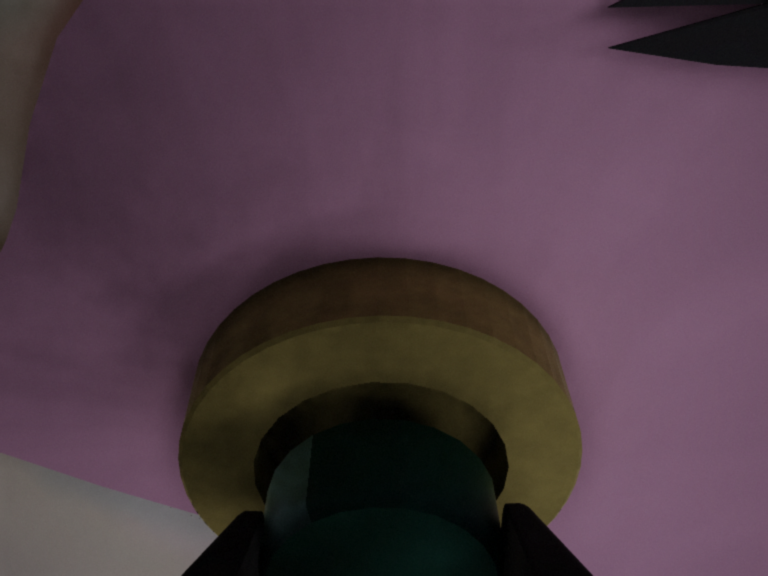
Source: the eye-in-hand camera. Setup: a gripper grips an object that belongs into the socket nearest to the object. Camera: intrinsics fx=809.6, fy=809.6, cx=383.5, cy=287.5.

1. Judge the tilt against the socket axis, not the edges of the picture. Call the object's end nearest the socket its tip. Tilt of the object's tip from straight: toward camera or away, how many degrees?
Away, 5°
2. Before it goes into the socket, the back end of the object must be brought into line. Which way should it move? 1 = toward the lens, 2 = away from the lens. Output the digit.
2
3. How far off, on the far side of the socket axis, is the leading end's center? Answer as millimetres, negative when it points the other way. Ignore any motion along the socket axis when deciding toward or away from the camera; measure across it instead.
4.1
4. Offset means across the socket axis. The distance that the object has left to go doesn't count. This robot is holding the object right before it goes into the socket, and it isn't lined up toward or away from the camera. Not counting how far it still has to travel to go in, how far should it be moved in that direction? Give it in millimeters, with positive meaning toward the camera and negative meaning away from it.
+4.1 mm
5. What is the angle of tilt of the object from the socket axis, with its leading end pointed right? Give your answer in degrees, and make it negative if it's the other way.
1
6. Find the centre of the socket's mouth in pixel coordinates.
[381, 475]
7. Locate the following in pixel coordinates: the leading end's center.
[381, 506]
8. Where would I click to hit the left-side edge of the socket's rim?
[254, 479]
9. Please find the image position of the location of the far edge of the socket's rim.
[383, 552]
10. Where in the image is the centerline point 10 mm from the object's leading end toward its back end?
[381, 560]
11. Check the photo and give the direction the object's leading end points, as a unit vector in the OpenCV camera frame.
[-0.01, -0.52, 0.85]
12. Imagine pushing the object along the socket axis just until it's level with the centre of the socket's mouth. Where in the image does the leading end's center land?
[381, 493]
